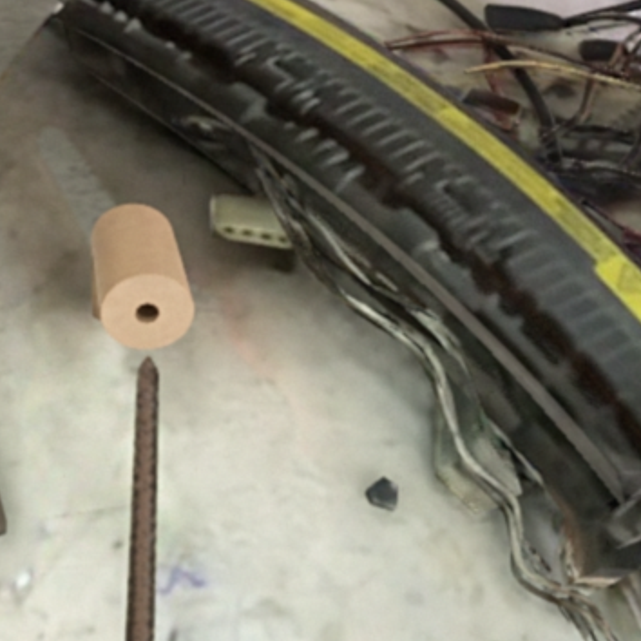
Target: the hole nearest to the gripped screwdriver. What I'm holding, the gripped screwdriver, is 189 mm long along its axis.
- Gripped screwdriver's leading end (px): (147, 358)
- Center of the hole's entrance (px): (147, 313)
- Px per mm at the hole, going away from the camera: 3.4
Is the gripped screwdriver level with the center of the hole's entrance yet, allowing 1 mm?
No
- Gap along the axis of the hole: 21 mm
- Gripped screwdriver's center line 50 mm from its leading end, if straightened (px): (172, 509)
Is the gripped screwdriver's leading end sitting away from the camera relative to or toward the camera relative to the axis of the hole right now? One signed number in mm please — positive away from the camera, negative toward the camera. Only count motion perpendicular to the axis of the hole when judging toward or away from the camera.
-1
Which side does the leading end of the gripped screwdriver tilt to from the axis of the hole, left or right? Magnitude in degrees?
Right, 6 deg
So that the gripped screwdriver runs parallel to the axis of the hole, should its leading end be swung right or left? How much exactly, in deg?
Left, 6 deg
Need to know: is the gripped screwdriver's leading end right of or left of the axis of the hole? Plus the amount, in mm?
Left, 2 mm
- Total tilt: 6 deg
